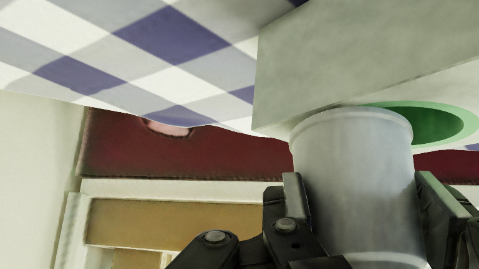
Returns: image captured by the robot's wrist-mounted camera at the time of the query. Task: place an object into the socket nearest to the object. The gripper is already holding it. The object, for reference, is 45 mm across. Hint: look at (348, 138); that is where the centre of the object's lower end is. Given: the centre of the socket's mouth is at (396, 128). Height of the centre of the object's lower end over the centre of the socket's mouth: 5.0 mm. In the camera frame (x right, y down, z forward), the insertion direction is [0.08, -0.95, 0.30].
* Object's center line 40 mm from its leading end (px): (360, 243)
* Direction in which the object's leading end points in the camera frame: [0.02, -0.87, 0.49]
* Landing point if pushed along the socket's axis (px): (348, 125)
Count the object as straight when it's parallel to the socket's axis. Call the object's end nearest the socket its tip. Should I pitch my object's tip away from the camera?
No.
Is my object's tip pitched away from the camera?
Yes.
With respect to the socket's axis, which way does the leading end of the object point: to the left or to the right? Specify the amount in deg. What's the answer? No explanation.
Left, 6.6 degrees
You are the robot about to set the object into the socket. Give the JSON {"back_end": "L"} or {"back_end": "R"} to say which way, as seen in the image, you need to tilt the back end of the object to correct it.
{"back_end": "L"}
